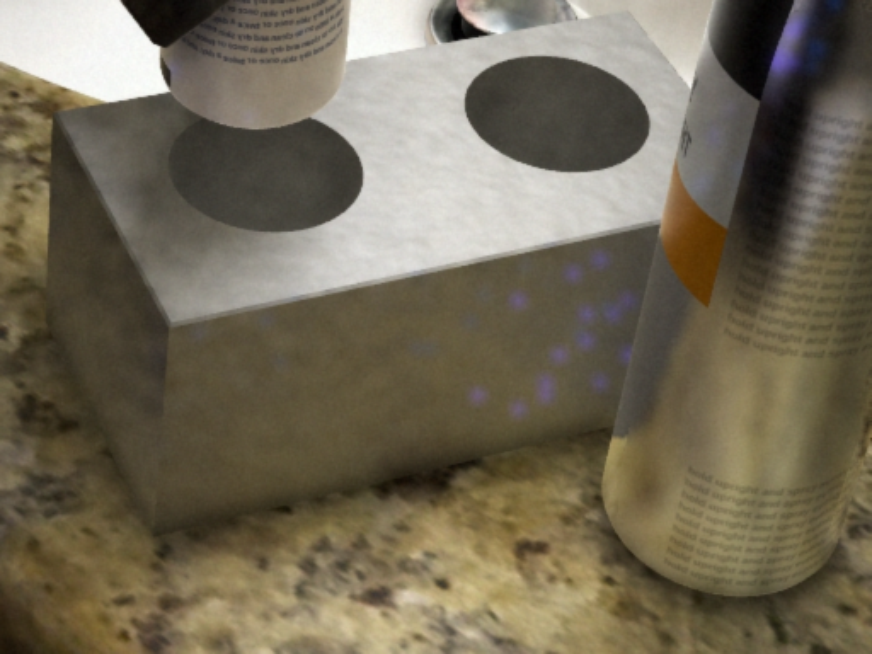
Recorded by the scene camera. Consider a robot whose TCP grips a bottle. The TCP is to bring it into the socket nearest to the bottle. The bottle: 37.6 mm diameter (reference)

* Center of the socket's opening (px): (266, 168)
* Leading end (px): (251, 76)
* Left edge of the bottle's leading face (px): (164, 69)
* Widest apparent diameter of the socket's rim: 195 px
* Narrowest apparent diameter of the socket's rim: 123 px
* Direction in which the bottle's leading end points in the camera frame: [-0.09, 0.71, 0.70]
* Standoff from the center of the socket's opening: 20.0 mm
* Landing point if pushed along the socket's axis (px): (244, 153)
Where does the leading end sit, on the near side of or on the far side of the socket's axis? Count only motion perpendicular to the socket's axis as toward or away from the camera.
Far side
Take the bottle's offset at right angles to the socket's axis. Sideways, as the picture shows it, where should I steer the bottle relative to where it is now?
Further right
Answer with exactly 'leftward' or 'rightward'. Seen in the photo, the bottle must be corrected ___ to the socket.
rightward
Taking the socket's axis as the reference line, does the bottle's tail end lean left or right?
Left
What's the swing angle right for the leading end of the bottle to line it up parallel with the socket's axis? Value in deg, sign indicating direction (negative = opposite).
-2
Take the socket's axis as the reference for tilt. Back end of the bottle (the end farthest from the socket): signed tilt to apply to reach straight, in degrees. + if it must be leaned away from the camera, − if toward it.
3°
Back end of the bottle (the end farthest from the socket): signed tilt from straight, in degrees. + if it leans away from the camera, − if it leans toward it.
-3°
